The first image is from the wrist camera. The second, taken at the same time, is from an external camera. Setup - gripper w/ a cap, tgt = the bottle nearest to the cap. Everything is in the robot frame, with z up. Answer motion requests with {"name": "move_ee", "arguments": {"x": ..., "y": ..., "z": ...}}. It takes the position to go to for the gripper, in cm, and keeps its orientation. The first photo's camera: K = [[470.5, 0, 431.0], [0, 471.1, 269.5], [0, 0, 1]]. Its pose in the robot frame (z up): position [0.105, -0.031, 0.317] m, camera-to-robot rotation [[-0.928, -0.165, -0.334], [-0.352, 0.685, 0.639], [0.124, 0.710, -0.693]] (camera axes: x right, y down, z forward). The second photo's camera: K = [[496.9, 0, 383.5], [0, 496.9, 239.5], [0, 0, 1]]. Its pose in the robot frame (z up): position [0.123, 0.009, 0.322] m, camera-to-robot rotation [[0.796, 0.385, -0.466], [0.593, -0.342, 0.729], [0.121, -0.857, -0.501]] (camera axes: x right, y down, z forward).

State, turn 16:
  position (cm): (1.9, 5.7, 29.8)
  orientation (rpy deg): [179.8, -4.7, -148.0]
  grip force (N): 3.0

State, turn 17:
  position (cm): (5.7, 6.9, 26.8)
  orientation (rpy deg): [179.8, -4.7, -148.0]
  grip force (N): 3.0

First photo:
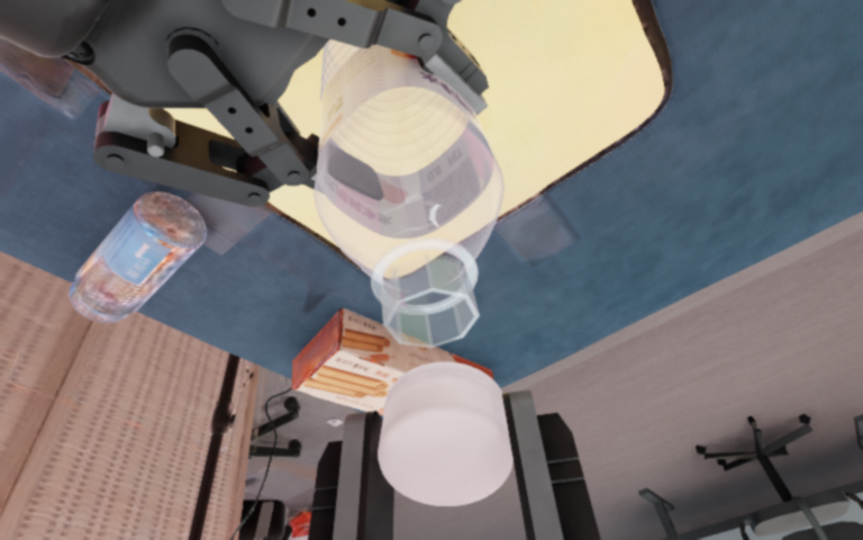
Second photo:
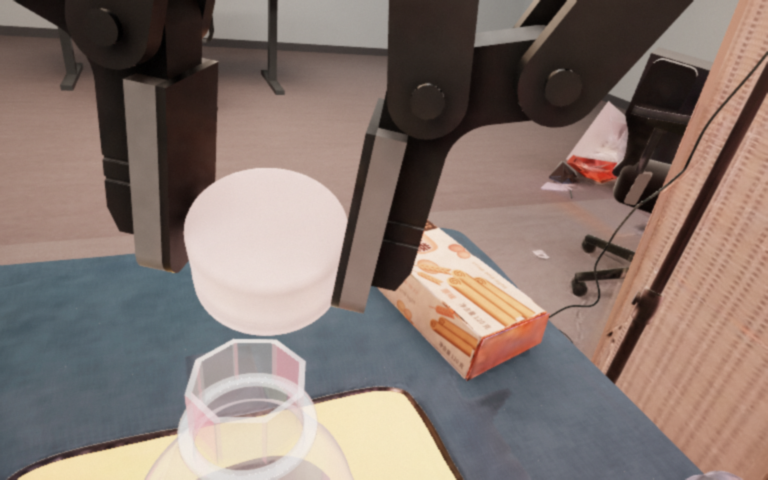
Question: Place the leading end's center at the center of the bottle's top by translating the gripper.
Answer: {"name": "move_ee", "arguments": {"x": 6.2, "y": 5.8, "z": 24.7}}
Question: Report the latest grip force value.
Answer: 3.0 N
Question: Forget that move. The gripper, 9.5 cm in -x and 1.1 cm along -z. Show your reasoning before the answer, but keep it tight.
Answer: Now at (5.7, 6.9, 26.8)
Move by (-9.5, 0.0, -1.1)
x: 5.7 - 9.5 = -3.8
y: 6.9 + 0.0 = 6.9
z: 26.8 - 1.1 = 25.7
Answer: {"name": "move_ee", "arguments": {"x": -3.8, "y": 6.9, "z": 25.7}}
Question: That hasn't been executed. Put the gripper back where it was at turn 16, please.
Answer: {"name": "move_ee", "arguments": {"x": 1.9, "y": 5.7, "z": 29.8}}
